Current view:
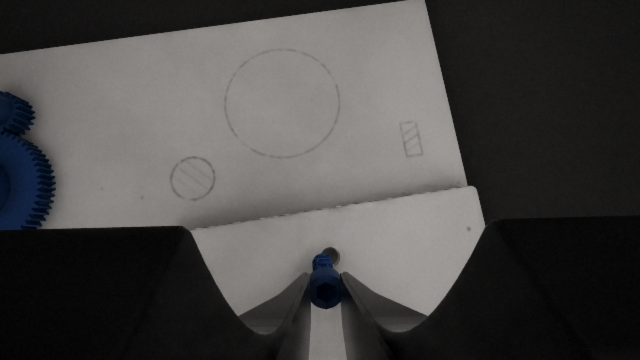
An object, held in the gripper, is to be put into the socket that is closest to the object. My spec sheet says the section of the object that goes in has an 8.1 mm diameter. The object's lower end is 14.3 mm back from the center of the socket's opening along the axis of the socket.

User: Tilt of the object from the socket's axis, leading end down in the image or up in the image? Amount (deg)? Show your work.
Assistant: Leading end at [321, 262]
20 mm back along its center line: [324, 282]
If it were straight, that would be at [323, 264]
The difference has a component of 17.5 px down in the image
At about 2.8 px/mm, that's 17.5 / 2.8 = 6.2 mm
Its rear end leans asin(6.2 / 20) = 18° that way, so its leading end points up in the image
Answer: Up, 18°

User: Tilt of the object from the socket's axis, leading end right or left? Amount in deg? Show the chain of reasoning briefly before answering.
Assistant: Leading end at [321, 262]
20 mm back along its center line: [324, 282]
If it were straight, that would be at [323, 264]
The difference has a component of 1.7 px right
At about 2.71 px/mm, that's 1.7 / 2.71 = 0.6 mm
Its rear end leans asin(0.6 / 20) = 2° that way, so its leading end points left
Answer: Left, 2°

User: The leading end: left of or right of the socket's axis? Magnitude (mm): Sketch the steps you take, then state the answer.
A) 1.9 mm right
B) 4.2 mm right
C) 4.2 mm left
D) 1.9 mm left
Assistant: Leading end at [321, 262], socket at [330, 257]
Gap along the axis ≈ 14.3 mm
Pushed straight in, it lands at [321, 260]
Its miss has a component of 9.1 px left
Scale that way ≈ 2.16 px/mm
Offset = 9.1 / 2.16 = 4.2 mm
Answer: C

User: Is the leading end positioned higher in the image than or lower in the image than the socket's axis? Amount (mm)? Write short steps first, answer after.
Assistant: Leading end at [321, 262], socket at [330, 257]
Gap along the axis ≈ 14.3 mm
Pushed straight in, it lands at [321, 260]
Its miss has a component of 3.4 px down in the image
Scale that way ≈ 2.21 px/mm
Offset = 3.4 / 2.21 = 1.5 mm
Answer: Lower, 1.5 mm

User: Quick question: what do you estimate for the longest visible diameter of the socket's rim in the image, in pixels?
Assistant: 20 px

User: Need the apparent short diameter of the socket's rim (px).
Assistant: 19 px

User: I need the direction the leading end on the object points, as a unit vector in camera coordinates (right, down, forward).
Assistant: [-0.05, -0.14, 0.99]

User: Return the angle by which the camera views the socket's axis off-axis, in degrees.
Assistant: 3°
